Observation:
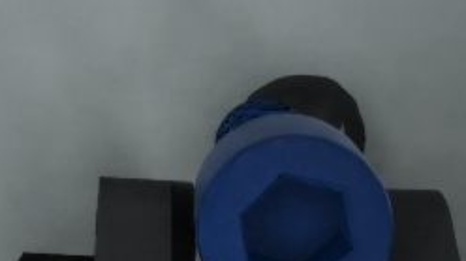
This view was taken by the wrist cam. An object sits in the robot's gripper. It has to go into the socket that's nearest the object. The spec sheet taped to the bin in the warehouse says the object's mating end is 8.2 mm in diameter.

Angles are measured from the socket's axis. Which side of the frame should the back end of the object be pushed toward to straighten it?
Left

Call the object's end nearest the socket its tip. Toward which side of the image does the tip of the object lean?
Left

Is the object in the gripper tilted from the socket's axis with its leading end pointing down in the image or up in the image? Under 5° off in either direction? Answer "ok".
ok

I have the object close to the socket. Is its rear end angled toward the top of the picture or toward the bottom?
Top

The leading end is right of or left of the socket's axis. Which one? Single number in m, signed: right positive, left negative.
-0.0033

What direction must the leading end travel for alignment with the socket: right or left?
Right

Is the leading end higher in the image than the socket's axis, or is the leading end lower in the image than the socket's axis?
Higher
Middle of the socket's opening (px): (299, 138)
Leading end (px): (261, 144)
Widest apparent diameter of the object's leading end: 95 px
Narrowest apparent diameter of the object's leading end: 91 px
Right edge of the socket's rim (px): (345, 140)
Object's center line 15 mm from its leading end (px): (274, 183)
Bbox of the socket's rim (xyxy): [254, 95, 345, 181]
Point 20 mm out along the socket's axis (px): (298, 193)
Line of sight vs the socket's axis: 13°
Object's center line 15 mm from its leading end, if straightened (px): (255, 191)
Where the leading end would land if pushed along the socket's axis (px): (267, 108)
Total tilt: 6°
